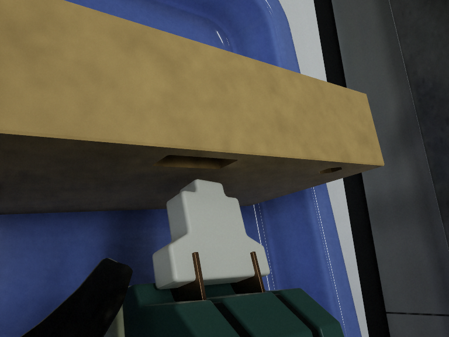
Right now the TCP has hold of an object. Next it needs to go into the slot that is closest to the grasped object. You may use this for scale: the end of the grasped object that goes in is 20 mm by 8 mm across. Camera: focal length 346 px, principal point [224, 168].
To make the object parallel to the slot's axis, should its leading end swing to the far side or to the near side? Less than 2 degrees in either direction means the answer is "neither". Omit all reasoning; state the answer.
Near side

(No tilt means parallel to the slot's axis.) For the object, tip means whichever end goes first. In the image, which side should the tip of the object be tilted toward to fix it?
Right

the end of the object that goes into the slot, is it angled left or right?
left

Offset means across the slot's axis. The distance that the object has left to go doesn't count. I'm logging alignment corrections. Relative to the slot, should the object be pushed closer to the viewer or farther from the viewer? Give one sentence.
It should be pushed closer to the viewer.

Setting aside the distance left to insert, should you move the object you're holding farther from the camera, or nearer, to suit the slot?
Nearer

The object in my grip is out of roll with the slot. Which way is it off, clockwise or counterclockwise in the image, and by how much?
Clockwise, by 8°.
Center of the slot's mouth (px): [196, 162]
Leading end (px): [200, 186]
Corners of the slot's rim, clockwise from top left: [151, 165], [168, 154], [239, 159], [219, 169]
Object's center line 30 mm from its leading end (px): [222, 298]
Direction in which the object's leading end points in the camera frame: [-0.20, -0.88, 0.43]
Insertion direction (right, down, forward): [-0.14, -0.96, 0.24]
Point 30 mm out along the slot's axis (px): [211, 284]
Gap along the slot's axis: 5 mm
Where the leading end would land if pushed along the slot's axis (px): [198, 170]
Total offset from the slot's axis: 9 mm
